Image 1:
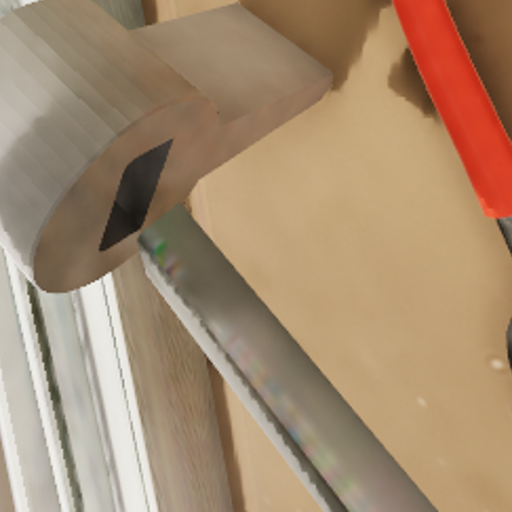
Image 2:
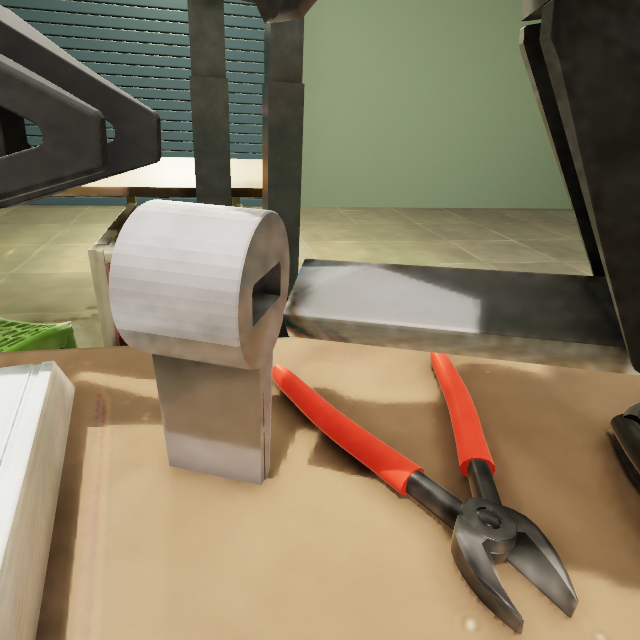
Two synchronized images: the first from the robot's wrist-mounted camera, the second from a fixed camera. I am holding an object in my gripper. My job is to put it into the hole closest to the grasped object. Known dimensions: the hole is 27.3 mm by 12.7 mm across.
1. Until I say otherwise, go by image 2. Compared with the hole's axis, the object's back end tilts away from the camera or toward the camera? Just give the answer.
toward
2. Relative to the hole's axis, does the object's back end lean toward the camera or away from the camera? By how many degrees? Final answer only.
toward, 5°
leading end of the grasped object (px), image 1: (162, 241)
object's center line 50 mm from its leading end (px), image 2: (469, 309)
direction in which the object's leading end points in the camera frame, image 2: [-0.96, -0.09, 0.27]
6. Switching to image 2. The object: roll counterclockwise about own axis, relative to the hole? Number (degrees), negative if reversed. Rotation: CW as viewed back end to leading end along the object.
27
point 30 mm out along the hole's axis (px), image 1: (243, 308)
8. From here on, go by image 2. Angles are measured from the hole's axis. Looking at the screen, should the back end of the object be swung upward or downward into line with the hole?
downward
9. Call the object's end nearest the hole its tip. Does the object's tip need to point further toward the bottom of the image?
No
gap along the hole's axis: 10.0 mm
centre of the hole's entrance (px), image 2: (267, 291)
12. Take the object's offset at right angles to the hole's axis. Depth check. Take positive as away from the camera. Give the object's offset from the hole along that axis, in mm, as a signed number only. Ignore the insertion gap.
-2.2
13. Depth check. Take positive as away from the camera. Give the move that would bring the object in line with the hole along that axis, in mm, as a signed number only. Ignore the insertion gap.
+2.2
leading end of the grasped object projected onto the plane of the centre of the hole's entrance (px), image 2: (265, 290)
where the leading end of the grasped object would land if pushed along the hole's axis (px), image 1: (128, 206)
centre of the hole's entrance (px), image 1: (134, 197)
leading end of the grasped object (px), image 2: (297, 295)
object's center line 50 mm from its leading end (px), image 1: (352, 483)
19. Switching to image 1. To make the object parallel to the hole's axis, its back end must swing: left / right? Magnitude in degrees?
right, 5°
